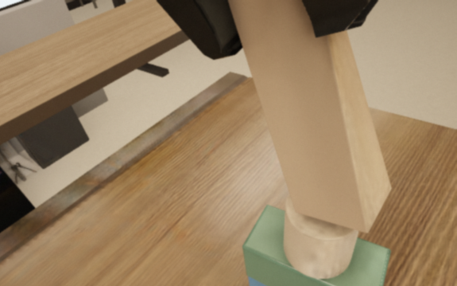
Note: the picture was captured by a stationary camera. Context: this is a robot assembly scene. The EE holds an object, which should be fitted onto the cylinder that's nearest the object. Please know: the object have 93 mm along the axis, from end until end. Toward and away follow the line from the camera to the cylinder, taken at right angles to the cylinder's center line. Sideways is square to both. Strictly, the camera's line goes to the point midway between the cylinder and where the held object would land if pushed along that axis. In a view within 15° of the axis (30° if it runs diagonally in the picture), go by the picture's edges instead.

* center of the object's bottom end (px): (340, 204)
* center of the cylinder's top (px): (322, 207)
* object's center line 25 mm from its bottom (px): (322, 150)
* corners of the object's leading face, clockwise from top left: (318, 182), (391, 195), (368, 234), (294, 213)
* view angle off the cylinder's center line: 39°
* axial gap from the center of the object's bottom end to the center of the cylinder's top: 8 mm
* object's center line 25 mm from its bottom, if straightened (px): (351, 154)
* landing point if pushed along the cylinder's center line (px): (337, 218)
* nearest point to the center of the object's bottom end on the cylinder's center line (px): (324, 193)
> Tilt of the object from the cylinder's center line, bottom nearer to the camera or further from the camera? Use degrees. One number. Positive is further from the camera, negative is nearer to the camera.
-4
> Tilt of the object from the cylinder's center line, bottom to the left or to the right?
right
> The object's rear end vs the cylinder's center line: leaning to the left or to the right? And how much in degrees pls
20° left
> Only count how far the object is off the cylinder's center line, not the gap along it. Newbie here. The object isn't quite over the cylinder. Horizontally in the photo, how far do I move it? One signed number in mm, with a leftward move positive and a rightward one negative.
+6 mm
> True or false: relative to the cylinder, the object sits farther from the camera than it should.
False
